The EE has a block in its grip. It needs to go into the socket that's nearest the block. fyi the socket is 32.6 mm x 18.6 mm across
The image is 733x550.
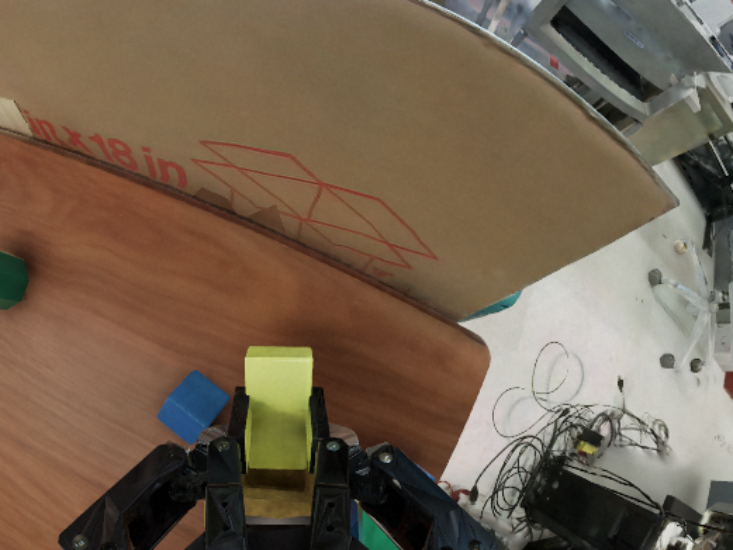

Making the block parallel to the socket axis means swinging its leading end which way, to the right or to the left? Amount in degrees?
6° left
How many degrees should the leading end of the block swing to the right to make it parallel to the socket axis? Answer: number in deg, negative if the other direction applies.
-6
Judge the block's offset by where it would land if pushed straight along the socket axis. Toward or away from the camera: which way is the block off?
Away from the camera
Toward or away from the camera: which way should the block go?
Toward the camera
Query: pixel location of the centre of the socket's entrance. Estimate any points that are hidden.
x=277, y=478
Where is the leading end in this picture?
x=278, y=461
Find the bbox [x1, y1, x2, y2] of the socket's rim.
[243, 463, 310, 492]
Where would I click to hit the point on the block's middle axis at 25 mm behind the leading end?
x=278, y=419
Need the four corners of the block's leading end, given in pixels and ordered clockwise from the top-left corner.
x=250, y=452, x=305, y=453, x=307, y=470, x=248, y=469
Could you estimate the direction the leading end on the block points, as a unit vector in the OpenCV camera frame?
[-0.02, 0.96, 0.29]
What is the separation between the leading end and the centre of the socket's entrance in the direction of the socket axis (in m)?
0.0047
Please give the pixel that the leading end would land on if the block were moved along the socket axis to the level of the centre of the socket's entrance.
x=277, y=468
